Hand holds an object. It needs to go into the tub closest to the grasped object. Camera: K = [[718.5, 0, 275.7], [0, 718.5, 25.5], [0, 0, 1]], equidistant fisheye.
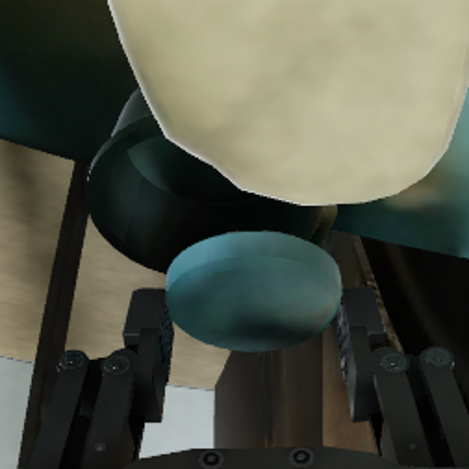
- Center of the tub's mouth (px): [211, 209]
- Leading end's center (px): [253, 277]
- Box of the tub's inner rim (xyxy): [100, 128, 323, 274]
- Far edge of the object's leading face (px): [251, 320]
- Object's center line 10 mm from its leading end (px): [254, 310]
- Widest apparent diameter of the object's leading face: 168 px
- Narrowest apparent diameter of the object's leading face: 93 px
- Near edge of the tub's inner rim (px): [209, 127]
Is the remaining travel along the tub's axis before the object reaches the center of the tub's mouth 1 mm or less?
No
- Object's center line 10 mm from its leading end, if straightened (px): [254, 310]
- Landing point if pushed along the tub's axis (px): [252, 200]
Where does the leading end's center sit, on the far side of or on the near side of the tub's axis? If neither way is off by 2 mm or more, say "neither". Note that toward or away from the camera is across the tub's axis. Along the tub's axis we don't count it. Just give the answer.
Near side
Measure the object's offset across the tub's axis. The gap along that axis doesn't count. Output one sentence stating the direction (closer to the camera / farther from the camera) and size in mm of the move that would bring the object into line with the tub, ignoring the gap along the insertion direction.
Move it 4.5 mm farther from the camera.
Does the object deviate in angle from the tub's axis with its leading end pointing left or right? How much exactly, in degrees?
0°
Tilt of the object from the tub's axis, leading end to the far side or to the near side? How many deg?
Near side, 1°
